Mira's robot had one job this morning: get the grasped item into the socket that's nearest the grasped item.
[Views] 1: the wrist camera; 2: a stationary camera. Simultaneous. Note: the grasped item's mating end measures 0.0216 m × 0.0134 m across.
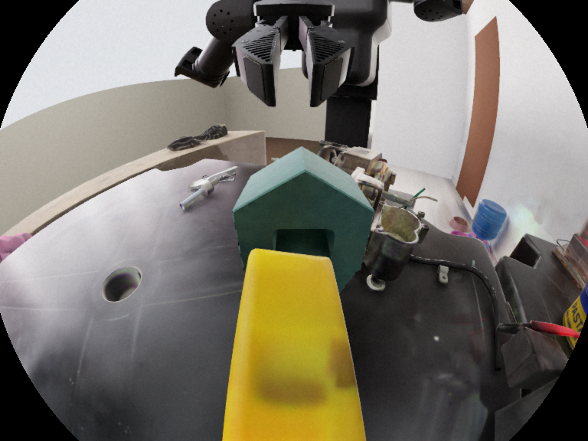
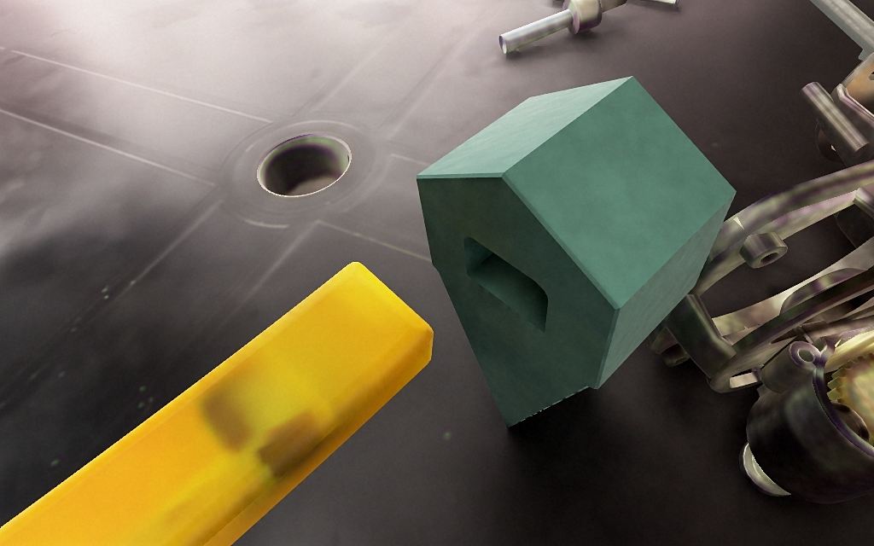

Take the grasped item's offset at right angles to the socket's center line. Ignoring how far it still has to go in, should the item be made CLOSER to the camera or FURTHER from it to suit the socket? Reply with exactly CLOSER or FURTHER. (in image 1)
FURTHER
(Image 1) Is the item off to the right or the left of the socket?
It's off to the left.
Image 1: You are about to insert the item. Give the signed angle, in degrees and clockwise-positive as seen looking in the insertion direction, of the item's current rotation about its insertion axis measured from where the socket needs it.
+11.6°
